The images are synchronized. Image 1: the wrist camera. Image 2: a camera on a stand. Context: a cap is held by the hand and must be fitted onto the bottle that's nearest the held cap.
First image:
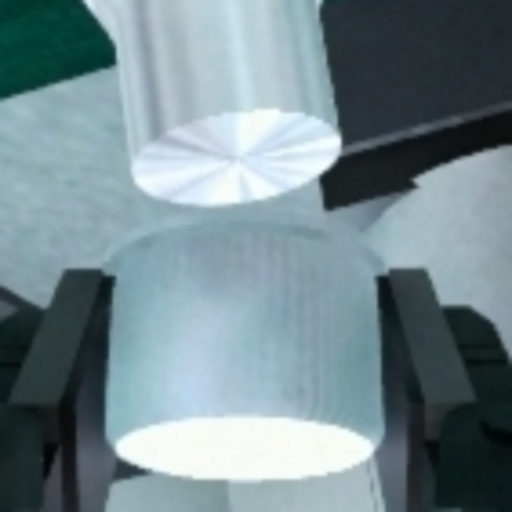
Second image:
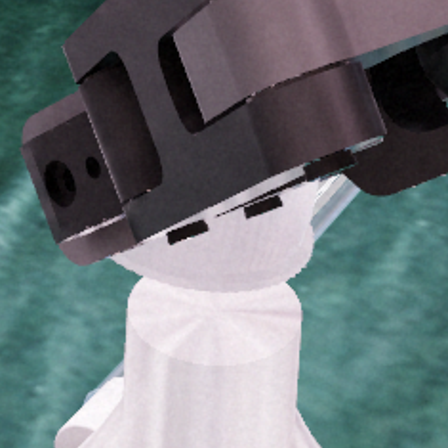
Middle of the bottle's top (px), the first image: (237, 162)
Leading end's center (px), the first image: (246, 266)
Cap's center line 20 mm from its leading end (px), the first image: (244, 433)
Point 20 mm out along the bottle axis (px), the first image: (261, 319)
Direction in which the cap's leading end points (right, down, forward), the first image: [0.00, -0.85, 0.53]
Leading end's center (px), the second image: (196, 227)
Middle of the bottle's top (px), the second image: (214, 308)
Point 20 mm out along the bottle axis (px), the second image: (220, 197)
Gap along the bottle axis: 12 mm
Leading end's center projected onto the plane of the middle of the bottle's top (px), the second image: (194, 290)
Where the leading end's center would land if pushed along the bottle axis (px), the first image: (233, 180)
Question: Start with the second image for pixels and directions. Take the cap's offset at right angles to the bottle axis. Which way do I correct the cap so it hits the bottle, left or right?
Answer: right
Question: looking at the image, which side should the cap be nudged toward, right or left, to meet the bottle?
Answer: right
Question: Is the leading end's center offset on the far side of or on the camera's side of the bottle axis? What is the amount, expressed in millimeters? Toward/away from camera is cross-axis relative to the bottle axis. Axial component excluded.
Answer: Far side, 4 mm
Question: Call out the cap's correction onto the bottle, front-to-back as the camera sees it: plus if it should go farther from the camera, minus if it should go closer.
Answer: -4 mm
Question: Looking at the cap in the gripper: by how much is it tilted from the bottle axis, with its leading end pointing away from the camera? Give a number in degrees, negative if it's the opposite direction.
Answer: -5
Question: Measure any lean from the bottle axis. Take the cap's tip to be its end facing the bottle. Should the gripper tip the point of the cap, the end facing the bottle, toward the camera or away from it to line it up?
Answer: Away from it
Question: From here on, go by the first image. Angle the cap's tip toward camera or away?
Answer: toward
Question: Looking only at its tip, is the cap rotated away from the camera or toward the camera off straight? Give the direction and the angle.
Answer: Away from the camera, 2°
